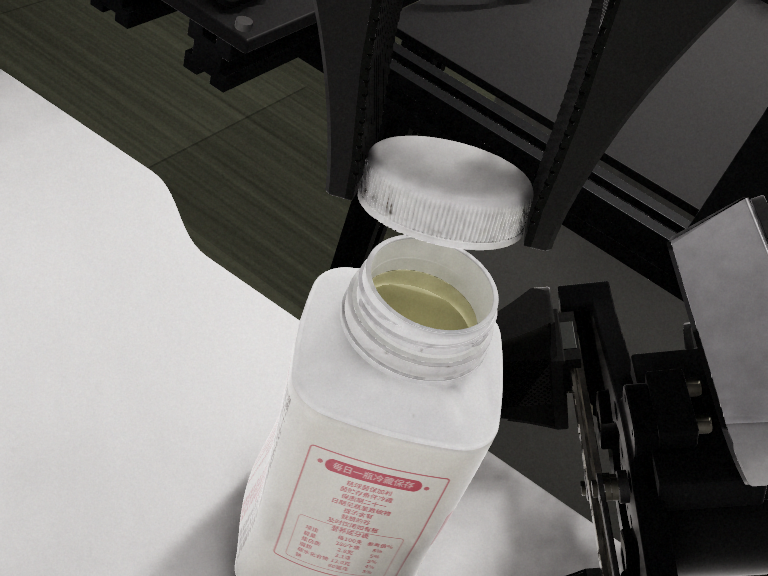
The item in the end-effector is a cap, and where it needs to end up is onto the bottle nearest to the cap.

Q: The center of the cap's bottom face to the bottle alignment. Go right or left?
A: Right
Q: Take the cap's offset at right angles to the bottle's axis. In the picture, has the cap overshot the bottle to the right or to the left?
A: It has overshot to the left.
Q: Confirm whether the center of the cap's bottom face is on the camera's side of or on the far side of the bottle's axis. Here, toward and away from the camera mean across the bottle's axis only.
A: Camera's side
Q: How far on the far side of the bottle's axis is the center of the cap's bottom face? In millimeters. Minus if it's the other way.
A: -2.5
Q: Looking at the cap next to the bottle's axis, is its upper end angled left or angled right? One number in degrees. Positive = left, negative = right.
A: 7
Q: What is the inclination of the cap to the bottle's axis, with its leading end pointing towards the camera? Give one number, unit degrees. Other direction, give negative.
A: 15
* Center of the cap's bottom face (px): (440, 211)
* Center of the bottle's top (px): (433, 281)
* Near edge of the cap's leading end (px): (423, 241)
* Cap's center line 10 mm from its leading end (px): (450, 171)
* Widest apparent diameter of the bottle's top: 140 px
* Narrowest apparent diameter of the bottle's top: 91 px
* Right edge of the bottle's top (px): (498, 308)
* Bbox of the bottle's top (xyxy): [365, 234, 499, 333]
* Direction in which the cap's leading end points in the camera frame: [-0.20, 0.87, 0.46]
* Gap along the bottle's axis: 23.2 mm
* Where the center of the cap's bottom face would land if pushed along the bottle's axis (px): (412, 280)
